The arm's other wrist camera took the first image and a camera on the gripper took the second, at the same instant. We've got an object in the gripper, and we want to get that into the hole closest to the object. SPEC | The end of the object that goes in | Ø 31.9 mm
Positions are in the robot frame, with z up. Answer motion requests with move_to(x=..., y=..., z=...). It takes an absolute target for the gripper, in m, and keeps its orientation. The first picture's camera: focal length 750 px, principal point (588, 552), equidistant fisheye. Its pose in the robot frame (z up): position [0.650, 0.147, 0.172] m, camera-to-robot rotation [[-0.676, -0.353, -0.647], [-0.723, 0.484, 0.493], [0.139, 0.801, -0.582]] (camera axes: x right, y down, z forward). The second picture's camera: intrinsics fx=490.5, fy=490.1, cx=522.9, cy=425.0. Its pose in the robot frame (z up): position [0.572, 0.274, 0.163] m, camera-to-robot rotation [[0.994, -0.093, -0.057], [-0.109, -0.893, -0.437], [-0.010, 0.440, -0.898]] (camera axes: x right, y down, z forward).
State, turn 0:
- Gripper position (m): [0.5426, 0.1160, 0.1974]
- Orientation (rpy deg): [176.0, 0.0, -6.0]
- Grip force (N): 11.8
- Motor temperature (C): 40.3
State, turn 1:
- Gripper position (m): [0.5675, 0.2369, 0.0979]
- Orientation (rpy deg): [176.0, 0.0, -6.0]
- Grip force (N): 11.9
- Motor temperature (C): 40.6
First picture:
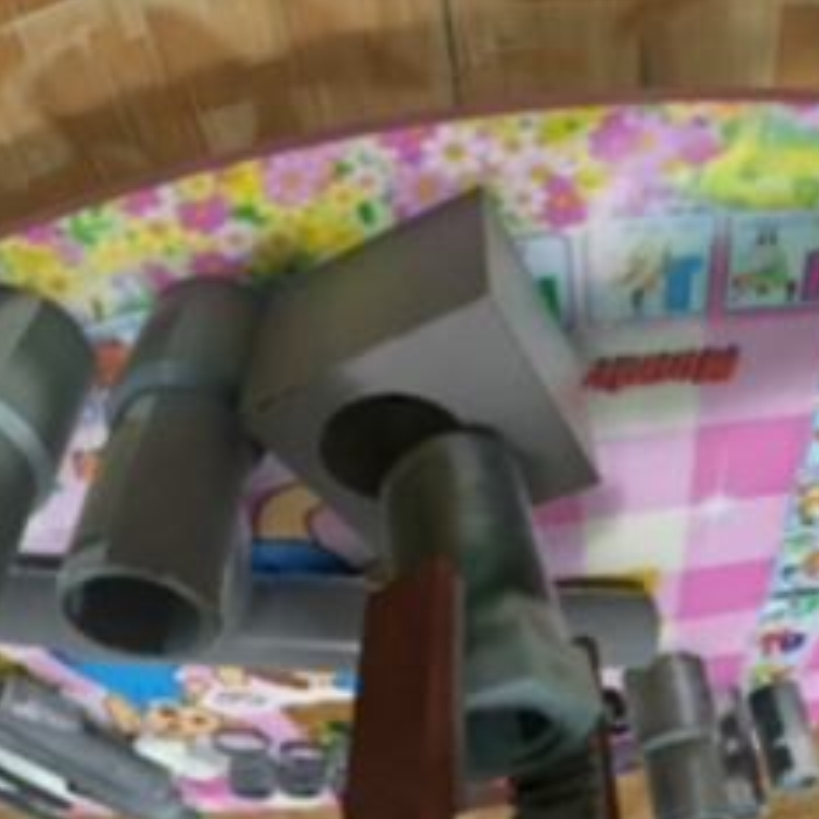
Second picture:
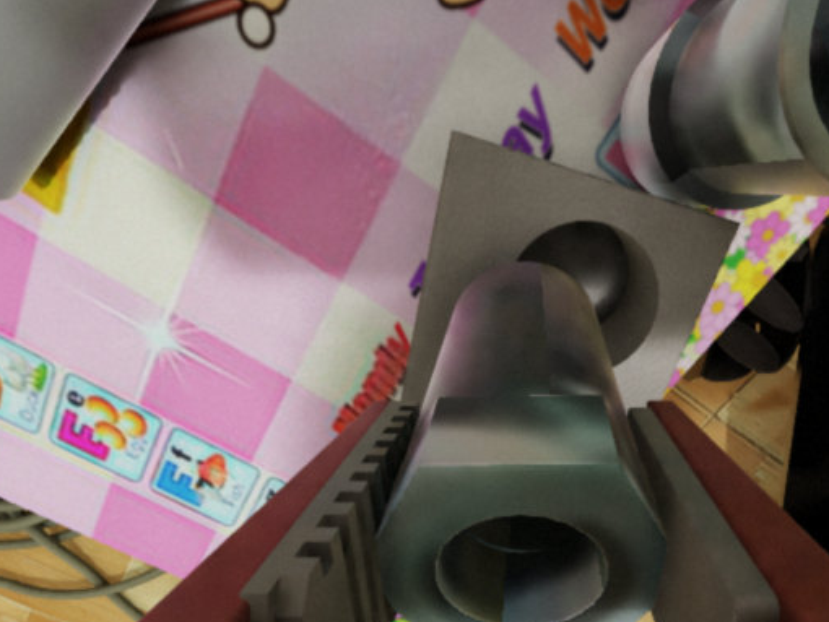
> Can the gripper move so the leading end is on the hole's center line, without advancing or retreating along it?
move_to(x=0.5808, y=0.2408, z=0.0979)
